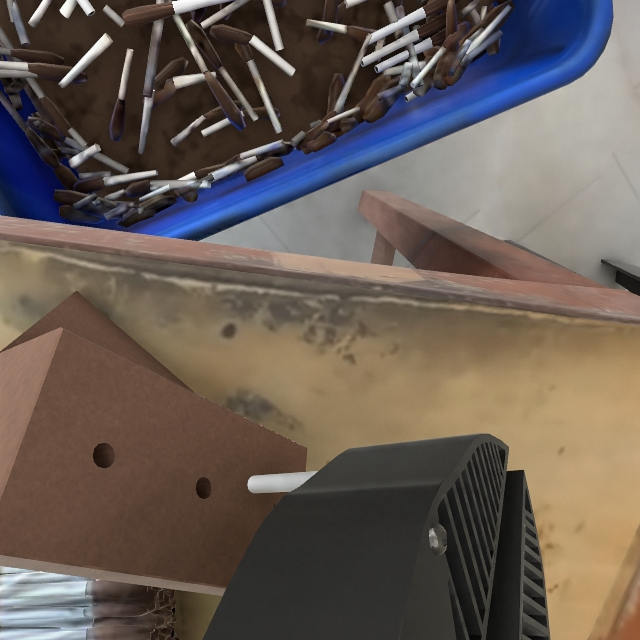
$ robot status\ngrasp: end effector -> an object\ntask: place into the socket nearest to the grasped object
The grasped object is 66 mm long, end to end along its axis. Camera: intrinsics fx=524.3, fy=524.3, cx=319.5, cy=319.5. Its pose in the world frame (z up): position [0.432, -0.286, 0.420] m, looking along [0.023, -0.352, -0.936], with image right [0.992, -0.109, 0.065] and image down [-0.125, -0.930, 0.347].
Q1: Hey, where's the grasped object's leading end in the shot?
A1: (253, 484)
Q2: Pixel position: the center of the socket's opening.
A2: (203, 488)
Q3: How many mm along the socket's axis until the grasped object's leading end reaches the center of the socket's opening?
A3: 16.3 mm
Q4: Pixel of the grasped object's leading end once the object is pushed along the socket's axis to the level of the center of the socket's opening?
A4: (211, 489)
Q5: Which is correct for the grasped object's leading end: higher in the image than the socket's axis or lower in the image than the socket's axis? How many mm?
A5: Lower, 0.5 mm
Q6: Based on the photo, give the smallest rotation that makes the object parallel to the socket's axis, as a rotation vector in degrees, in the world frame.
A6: [-1, 3, 0]
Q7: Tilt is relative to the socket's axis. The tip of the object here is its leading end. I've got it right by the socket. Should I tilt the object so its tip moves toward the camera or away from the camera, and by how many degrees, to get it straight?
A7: Tip toward the camera, 2.1°
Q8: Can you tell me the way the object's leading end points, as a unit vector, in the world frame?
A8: [-0.81, -0.31, -0.50]
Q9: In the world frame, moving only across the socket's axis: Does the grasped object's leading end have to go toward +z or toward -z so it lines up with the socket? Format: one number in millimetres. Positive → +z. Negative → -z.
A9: 1.6
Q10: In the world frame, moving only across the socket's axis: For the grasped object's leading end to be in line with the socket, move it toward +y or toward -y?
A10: +y
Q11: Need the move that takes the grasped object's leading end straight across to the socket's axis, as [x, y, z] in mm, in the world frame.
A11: [-1.6, 1.8, 1.6]
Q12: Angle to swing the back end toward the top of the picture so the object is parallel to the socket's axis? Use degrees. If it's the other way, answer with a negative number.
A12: 1.9
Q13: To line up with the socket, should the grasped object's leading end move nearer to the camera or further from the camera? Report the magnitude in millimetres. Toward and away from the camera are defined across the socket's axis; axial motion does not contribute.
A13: Nearer, 2.8 mm
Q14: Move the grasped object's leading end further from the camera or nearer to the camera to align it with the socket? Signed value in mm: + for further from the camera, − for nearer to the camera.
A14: -2.8
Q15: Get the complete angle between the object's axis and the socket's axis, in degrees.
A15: 2.9°
